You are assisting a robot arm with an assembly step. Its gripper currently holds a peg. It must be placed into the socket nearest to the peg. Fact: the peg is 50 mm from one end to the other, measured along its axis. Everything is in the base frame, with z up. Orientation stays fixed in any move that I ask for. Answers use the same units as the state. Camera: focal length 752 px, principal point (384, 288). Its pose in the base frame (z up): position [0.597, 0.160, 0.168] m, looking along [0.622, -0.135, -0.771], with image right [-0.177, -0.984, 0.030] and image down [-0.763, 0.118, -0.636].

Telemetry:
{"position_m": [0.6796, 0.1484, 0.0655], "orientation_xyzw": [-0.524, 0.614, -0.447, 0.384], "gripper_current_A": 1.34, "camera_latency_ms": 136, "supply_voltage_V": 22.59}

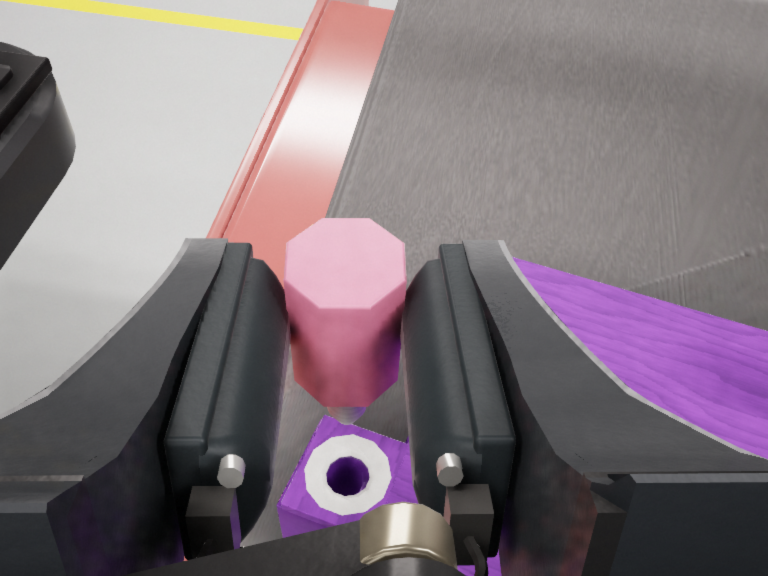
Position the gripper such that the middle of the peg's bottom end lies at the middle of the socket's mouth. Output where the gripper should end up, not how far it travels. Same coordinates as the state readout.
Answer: [0.6757, 0.1489, 0.0471]
